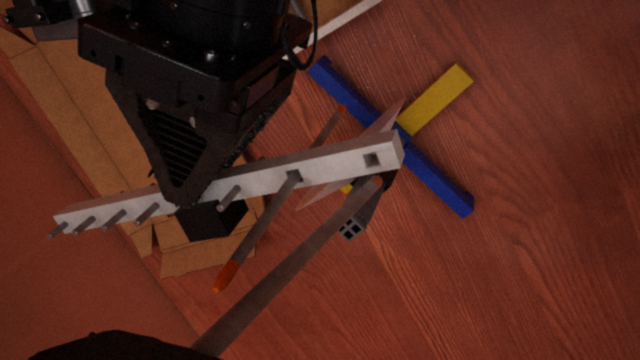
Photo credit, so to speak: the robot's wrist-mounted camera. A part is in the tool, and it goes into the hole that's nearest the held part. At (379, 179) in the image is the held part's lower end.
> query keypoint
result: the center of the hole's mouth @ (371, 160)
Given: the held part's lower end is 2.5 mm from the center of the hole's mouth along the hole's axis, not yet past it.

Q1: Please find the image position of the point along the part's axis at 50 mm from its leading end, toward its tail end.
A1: (346, 211)

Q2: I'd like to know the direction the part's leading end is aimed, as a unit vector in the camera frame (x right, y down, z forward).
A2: [0.35, -0.24, 0.91]

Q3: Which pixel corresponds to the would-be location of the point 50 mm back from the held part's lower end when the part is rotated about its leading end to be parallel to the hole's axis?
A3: (353, 241)

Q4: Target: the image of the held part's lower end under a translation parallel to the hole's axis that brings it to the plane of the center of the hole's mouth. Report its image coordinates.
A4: (380, 176)

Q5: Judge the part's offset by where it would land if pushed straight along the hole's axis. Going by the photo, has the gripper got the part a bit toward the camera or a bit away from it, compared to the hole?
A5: A bit away from the camera, 6 mm.

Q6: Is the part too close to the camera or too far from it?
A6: Too far

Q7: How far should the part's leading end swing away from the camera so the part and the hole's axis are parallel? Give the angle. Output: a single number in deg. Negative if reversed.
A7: -12

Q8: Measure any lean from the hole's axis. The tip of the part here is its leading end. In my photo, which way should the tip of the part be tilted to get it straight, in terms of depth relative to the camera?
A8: Toward the camera

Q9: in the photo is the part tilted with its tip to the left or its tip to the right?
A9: right

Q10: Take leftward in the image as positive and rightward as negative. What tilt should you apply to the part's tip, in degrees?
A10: 8°

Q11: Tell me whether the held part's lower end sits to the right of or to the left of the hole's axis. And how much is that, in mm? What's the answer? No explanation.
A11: right, 7 mm

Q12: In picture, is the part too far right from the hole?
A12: Yes
